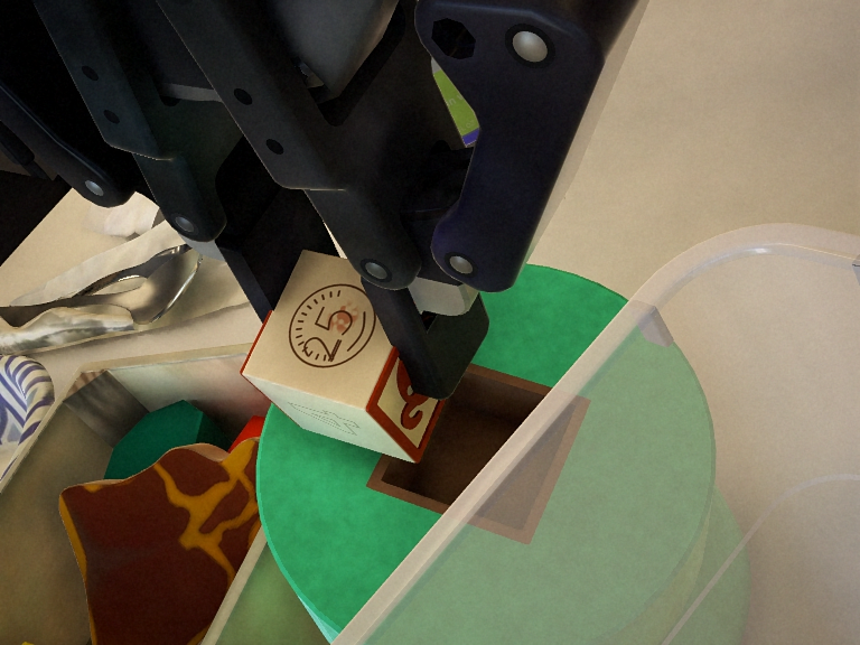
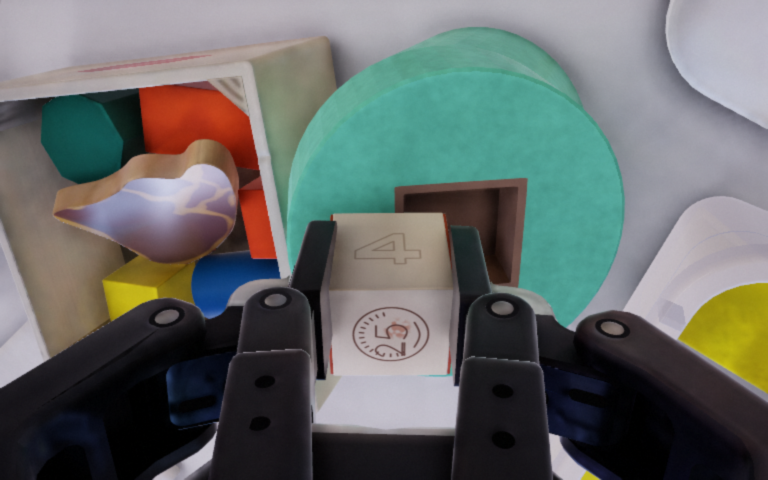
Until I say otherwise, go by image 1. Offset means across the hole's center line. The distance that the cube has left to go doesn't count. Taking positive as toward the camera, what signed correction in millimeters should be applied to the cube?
+14.7 mm
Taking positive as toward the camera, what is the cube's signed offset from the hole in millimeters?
-14.7 mm
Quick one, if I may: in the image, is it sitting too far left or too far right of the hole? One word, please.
left
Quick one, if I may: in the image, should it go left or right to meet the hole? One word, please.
right
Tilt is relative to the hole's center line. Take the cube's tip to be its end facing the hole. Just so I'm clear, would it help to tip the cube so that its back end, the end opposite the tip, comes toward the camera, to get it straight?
No
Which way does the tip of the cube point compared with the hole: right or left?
Right
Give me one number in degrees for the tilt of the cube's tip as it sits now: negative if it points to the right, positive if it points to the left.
-12°
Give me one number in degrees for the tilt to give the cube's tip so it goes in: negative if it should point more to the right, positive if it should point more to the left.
+12°
